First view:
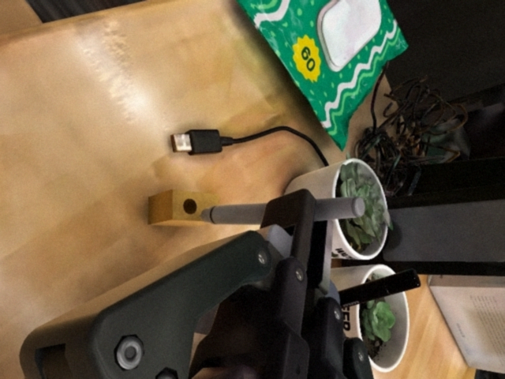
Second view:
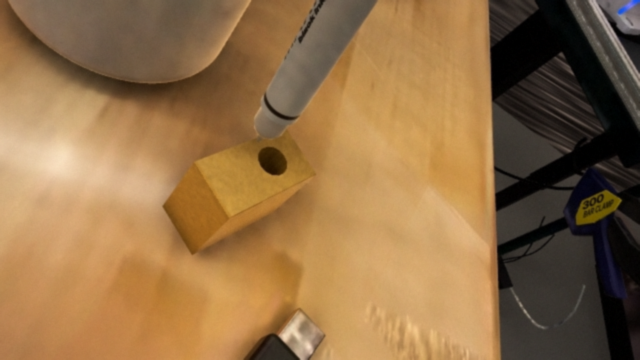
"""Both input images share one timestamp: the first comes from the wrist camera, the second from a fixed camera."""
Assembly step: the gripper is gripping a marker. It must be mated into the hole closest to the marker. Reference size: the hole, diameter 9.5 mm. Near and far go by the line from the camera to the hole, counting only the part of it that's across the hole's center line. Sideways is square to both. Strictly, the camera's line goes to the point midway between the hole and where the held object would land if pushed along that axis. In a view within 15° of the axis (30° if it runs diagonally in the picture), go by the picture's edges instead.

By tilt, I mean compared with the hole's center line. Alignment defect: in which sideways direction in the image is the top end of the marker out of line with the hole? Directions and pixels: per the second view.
Left
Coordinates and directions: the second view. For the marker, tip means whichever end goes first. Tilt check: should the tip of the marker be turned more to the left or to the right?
left
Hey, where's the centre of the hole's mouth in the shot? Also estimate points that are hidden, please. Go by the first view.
(190, 206)
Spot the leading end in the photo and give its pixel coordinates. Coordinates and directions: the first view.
(199, 216)
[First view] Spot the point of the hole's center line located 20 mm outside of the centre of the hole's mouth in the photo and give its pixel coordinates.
(210, 201)
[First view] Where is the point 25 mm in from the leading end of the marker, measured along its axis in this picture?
(227, 214)
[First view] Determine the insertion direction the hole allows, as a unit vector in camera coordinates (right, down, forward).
[-0.67, 0.17, 0.72]
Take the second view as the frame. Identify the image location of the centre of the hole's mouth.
(272, 160)
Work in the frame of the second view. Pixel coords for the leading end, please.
(258, 140)
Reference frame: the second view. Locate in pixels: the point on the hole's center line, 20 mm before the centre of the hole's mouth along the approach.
(308, 124)
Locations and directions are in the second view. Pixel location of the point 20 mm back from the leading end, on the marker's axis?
(287, 95)
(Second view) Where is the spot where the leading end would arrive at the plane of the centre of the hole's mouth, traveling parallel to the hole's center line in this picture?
(252, 147)
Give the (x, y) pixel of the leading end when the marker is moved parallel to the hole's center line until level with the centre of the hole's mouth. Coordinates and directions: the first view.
(195, 216)
